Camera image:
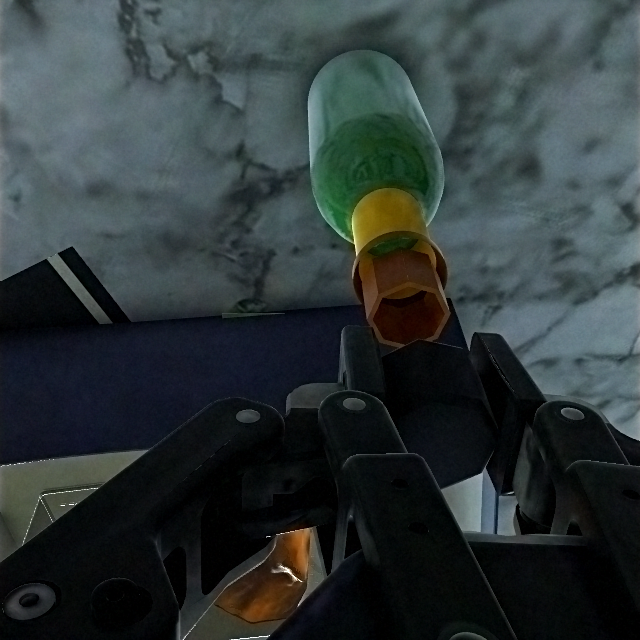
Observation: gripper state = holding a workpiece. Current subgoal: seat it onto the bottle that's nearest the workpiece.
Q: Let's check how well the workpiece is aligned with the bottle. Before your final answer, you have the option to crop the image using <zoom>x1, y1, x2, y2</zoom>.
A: <zoom>280, 210, 560, 490</zoom>
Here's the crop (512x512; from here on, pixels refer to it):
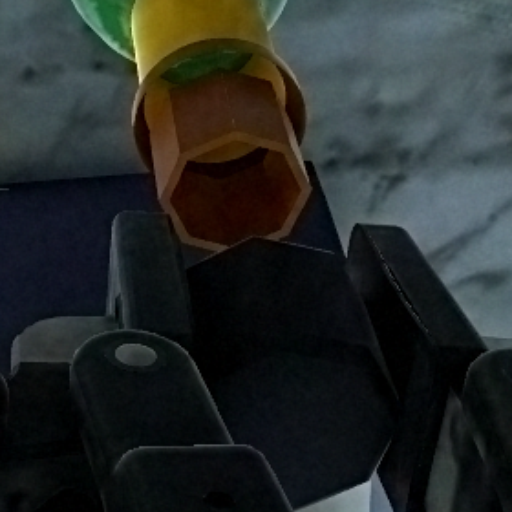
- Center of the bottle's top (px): x=235, y=195
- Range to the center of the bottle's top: 18.8 cm
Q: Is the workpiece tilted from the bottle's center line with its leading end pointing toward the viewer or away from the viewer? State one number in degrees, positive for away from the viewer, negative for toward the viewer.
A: 4
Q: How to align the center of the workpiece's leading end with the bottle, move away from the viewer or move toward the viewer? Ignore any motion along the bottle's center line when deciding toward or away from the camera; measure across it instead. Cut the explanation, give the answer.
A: Away
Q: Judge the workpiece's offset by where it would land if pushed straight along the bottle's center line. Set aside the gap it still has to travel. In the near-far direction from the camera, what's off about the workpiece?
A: It's too near the camera.
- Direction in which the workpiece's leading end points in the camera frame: [-0.02, -0.52, 0.85]
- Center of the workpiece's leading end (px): x=259, y=318
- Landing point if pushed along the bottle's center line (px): x=230, y=190
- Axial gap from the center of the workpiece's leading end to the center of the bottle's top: 28.3 mm
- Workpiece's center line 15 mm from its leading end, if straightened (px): x=277, y=402
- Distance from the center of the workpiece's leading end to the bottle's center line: 1.2 mm
